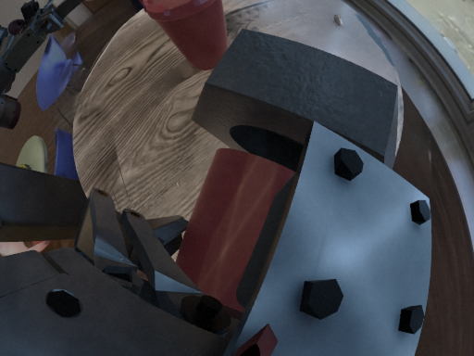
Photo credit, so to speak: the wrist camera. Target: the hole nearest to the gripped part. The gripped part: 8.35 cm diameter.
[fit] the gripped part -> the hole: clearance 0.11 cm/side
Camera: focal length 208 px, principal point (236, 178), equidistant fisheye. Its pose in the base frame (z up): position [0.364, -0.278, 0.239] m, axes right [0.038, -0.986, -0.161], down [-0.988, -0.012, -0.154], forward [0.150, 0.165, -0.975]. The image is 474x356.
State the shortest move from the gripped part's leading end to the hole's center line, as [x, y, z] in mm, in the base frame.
[0.0, 0.0, -6.5]
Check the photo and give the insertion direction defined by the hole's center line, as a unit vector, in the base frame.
[0.91, -0.41, 0.00]
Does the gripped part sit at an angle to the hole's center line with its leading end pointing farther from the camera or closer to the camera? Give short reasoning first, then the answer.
If it were straight, the gripped part would be seen about 82° from end-on
It's seen about 79° from end-on
Its rear end leans 82 - 79 = 3° closer to the camera, so its leading end points farther from the camera
Answer: Farther
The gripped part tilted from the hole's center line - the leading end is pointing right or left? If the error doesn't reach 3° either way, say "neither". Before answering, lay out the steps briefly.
Leading end at (273, 180)
50 mm back along its center line: (241, 250)
If it were straight, that would be at (240, 248)
The difference has a component of 1.5 px right
At about 1.54 px/mm, that's 1.5 / 1.54 = 1.0 mm
Its rear end leans asin(1.0 / 50) = 1° that way, so its leading end points left
Answer: neither
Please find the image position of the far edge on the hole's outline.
(279, 169)
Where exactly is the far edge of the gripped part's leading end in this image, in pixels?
(270, 188)
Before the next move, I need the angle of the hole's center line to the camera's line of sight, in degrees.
76°
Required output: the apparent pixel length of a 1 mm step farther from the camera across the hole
0.4
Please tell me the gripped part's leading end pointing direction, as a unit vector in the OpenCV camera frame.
[0.43, -0.89, 0.13]
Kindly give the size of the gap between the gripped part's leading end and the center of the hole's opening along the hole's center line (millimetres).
17.8 mm
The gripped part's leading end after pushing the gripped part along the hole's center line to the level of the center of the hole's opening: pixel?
(285, 156)
